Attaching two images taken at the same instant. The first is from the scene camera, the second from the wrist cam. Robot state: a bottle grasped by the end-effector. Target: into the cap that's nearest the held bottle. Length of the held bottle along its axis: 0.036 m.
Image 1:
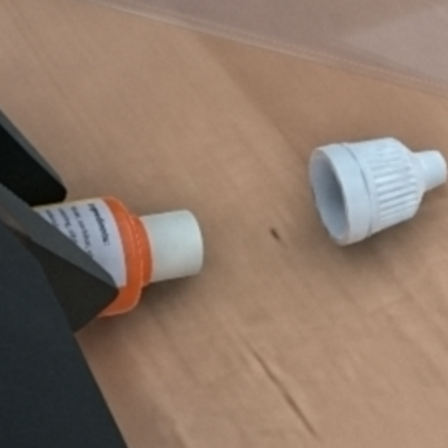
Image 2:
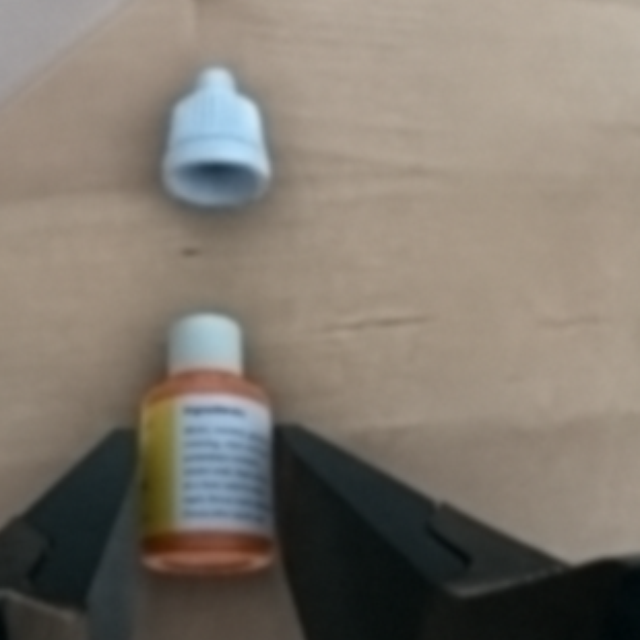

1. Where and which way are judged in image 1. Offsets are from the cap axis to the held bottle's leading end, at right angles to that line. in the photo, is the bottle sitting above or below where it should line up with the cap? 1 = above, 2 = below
2
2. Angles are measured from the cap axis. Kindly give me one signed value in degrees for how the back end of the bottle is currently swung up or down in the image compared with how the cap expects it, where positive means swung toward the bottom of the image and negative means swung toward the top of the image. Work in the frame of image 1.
-5.8°
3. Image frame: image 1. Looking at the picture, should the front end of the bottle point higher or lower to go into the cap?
higher
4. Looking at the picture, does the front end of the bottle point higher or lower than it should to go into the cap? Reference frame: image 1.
lower
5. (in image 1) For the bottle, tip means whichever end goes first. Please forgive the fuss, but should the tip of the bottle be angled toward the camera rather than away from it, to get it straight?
Yes
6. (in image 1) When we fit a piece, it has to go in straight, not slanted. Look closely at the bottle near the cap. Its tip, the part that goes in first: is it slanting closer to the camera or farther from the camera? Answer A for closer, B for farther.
B
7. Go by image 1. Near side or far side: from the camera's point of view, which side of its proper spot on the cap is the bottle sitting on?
Far side
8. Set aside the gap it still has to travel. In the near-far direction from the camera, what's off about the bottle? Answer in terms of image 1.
It's too far from the camera.
